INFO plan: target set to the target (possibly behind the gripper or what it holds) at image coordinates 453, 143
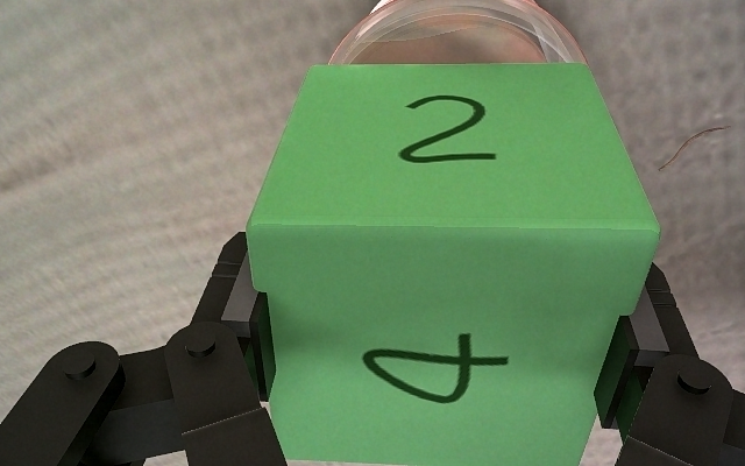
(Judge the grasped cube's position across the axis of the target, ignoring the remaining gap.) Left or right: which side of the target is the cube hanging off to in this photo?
left

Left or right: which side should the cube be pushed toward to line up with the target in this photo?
right

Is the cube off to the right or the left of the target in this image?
The left

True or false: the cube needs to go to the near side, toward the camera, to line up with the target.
True

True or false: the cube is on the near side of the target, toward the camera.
False
